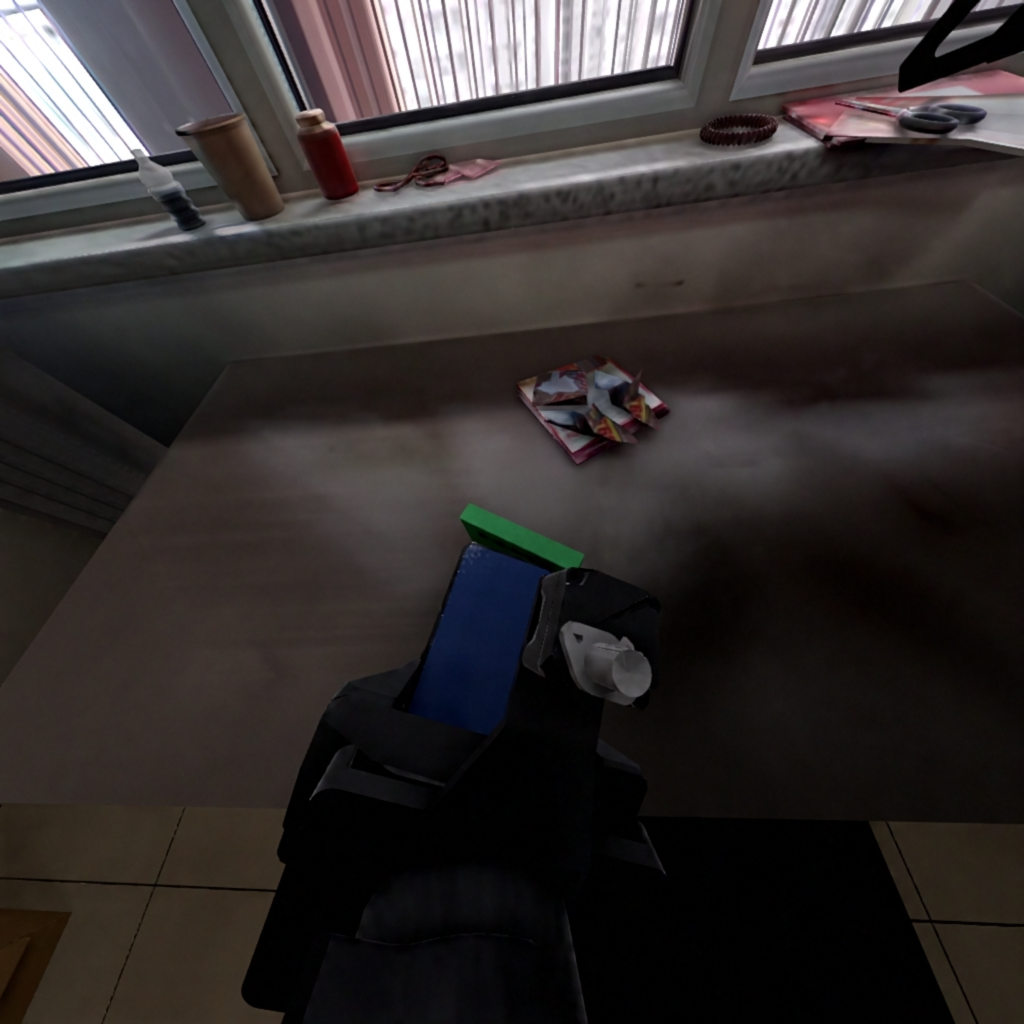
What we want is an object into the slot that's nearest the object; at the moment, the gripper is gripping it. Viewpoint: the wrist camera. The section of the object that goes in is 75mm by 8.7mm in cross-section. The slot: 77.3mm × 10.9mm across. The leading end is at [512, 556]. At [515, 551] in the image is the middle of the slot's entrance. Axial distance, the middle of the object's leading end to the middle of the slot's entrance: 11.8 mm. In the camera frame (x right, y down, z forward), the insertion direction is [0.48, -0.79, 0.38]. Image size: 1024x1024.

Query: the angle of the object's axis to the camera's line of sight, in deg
65°

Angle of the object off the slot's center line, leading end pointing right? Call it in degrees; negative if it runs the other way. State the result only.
-13

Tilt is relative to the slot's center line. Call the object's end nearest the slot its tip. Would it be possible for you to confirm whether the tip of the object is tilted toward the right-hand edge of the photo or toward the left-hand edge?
It is tilted toward the left-hand edge.

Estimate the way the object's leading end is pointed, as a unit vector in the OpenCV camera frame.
[0.24, -0.81, 0.54]

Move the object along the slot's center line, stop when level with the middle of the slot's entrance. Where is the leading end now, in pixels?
[519, 543]

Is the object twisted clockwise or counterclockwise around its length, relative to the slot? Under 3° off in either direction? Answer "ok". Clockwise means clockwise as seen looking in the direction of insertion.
Clockwise

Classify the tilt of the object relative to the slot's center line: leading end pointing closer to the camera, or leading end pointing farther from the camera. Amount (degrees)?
Farther, 10°

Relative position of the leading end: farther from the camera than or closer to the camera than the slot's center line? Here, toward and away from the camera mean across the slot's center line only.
Closer

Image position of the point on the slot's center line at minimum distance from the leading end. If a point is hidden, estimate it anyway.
[508, 563]
